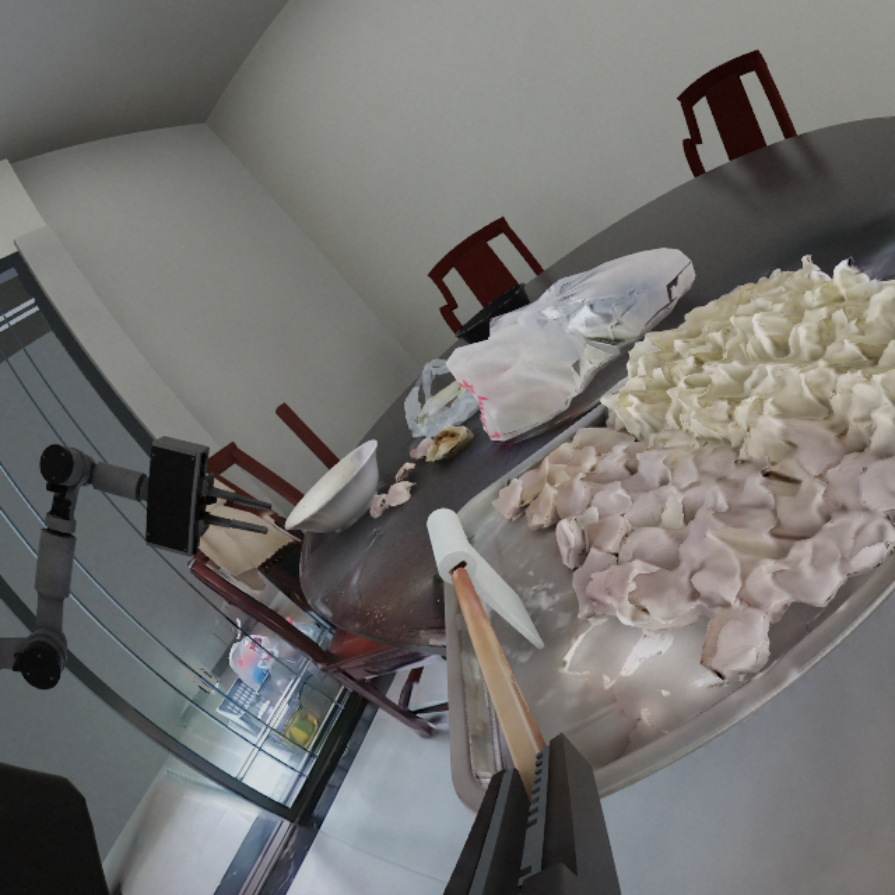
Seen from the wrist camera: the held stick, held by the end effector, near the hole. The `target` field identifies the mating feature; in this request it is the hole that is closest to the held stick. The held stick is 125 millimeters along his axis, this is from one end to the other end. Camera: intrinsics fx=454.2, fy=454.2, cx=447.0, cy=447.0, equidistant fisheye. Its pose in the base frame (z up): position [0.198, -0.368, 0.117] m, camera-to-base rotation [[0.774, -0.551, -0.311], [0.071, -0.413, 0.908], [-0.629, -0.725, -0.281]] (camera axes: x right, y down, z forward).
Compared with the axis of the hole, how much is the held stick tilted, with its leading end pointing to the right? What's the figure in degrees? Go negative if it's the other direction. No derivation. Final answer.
-1.4
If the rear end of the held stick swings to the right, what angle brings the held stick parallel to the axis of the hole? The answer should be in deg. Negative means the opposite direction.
-1.4
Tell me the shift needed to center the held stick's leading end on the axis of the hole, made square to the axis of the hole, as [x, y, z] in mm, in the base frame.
[-0.9, -0.2, -3.3]
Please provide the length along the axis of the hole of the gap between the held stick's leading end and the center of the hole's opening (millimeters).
8.1
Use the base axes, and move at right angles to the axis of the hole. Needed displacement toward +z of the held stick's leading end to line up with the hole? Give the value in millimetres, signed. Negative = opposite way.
-3.3
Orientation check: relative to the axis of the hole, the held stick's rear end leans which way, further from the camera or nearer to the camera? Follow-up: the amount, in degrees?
0.7° further
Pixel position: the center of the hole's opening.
(457, 568)
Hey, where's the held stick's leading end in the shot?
(457, 571)
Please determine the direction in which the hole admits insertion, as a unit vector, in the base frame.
[-0.27, 0.96, 0.00]
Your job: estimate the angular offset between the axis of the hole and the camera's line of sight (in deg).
31.1
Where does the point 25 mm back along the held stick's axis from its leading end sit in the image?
(470, 605)
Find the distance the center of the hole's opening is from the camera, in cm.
19.5 cm
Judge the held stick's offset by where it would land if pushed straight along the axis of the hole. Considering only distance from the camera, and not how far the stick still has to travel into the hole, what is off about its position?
It is too close to the camera
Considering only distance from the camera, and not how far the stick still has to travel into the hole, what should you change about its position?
Move it farther from the camera
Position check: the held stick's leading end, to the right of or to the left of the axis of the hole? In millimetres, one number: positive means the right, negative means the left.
-0.5
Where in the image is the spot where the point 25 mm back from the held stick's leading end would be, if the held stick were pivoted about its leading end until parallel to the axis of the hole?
(469, 605)
